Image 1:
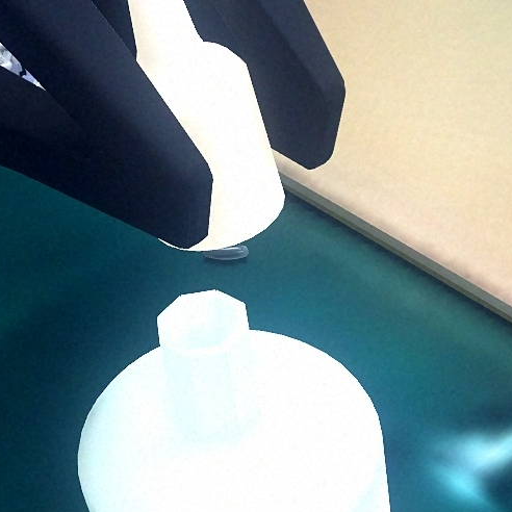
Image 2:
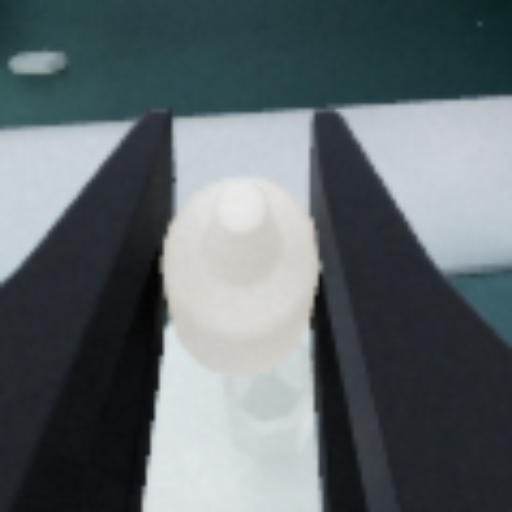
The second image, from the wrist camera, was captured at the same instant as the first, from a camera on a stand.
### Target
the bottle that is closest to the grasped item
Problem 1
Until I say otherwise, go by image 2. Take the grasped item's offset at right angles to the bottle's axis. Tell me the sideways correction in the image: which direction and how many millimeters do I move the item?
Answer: Right, 2.7 mm
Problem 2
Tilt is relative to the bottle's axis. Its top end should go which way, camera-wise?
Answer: Away from the camera.
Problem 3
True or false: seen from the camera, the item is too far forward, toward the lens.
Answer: False
